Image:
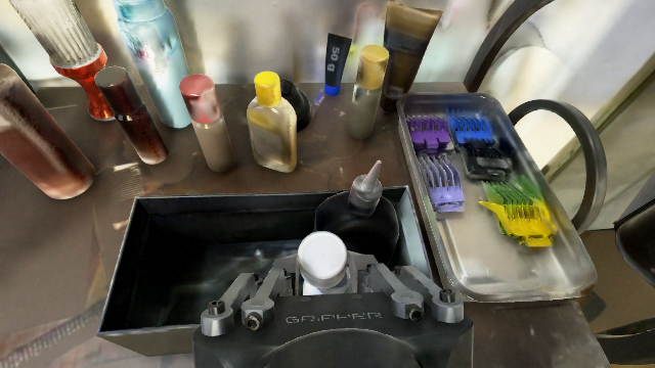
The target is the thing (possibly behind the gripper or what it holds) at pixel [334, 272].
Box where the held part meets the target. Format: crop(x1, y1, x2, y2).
crop(260, 220, 370, 330)
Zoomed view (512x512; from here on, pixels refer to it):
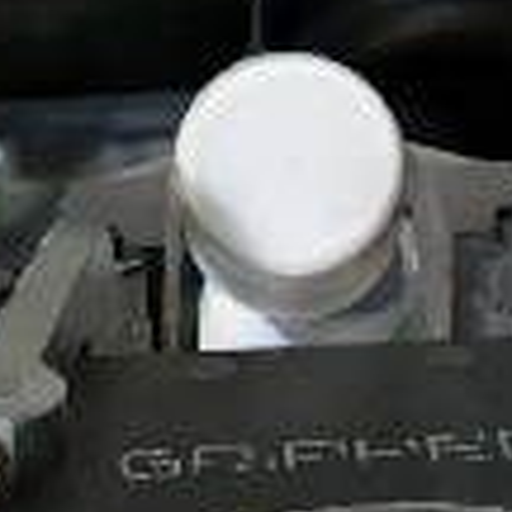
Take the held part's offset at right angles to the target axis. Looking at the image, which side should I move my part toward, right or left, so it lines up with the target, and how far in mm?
Right, 8.9 mm
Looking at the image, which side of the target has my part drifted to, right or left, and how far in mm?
Left, 8.9 mm
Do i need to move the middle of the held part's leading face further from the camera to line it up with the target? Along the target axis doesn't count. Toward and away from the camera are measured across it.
Yes
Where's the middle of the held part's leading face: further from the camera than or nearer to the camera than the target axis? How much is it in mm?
2.4 mm nearer
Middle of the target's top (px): [344, 245]
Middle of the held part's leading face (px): [290, 208]
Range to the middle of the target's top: 25.3 cm
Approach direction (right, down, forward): [-0.06, 0.56, 0.82]
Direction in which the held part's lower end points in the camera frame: [-0.04, 0.54, 0.84]
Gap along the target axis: 17.1 mm
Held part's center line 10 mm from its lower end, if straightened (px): [293, 182]
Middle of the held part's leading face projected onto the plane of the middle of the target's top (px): [285, 249]
